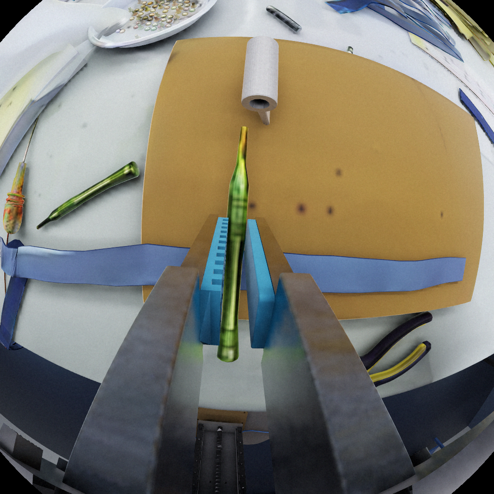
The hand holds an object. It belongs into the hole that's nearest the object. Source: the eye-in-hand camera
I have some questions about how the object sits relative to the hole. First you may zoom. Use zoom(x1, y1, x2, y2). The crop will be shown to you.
zoom(180, 90, 300, 210)
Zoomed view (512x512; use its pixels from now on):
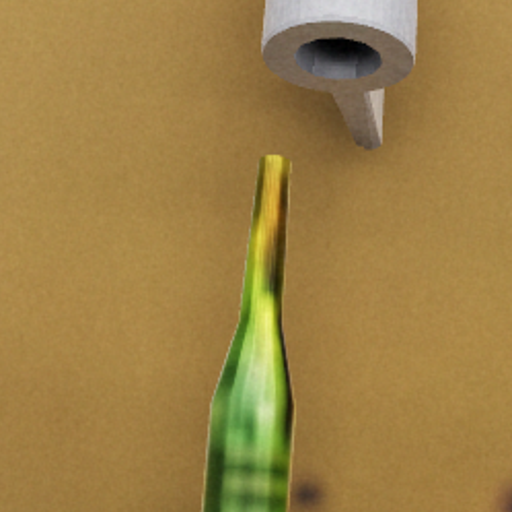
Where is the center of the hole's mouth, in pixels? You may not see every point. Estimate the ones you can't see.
x=338, y=59
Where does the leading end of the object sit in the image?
x=275, y=161
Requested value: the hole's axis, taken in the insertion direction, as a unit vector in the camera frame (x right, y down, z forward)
[0.07, -0.99, -0.12]
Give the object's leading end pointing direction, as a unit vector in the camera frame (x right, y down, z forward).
[0.08, -0.99, -0.11]
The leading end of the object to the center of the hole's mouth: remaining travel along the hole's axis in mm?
13 mm
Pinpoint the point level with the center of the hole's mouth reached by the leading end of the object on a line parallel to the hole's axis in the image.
x=283, y=53
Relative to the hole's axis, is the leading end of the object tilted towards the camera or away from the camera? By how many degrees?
away, 1°
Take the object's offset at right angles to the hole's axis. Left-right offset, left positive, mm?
6 mm
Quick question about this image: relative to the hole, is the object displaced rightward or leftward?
It's displaced leftward.
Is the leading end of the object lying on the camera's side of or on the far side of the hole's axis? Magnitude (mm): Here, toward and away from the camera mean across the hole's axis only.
camera's side, 1 mm
